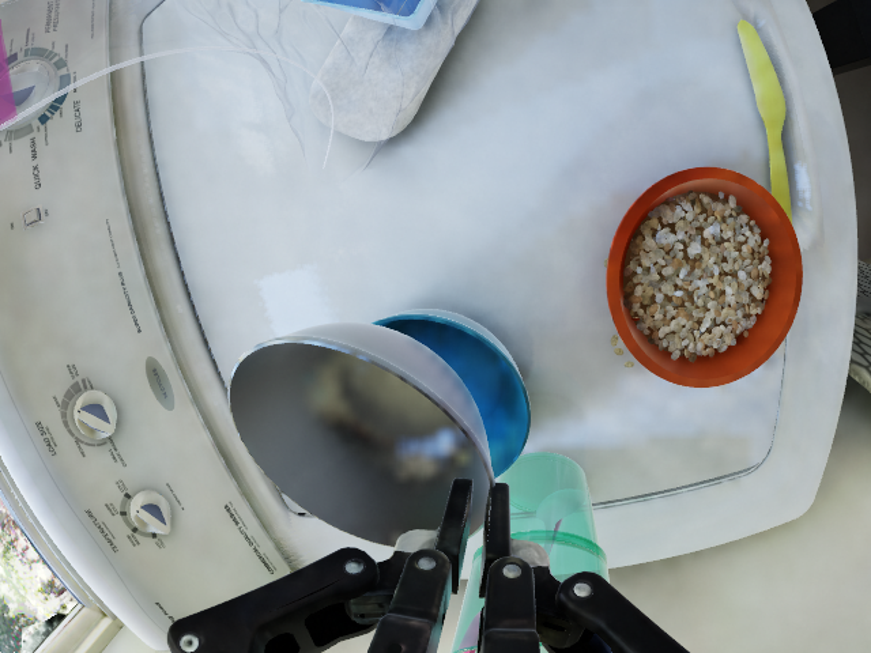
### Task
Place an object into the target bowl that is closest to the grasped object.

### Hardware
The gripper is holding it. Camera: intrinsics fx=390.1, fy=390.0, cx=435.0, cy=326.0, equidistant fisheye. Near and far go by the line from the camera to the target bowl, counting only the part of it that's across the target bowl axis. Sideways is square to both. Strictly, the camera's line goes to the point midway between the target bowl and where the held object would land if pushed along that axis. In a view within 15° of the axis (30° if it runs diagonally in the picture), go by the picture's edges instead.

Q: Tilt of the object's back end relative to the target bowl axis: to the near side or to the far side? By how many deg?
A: far side, 9 deg
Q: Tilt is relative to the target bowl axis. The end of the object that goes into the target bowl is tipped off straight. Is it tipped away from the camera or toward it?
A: toward
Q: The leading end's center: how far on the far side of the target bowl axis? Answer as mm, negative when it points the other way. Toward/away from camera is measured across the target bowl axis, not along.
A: -8.2
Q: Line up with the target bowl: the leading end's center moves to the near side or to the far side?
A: far side
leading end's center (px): (390, 394)
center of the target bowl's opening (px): (424, 414)
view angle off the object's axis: 44 deg
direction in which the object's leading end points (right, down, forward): [0.28, -0.45, 0.85]
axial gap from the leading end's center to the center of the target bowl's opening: 11.0 mm
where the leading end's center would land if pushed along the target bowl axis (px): (397, 384)
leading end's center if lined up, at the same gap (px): (419, 425)
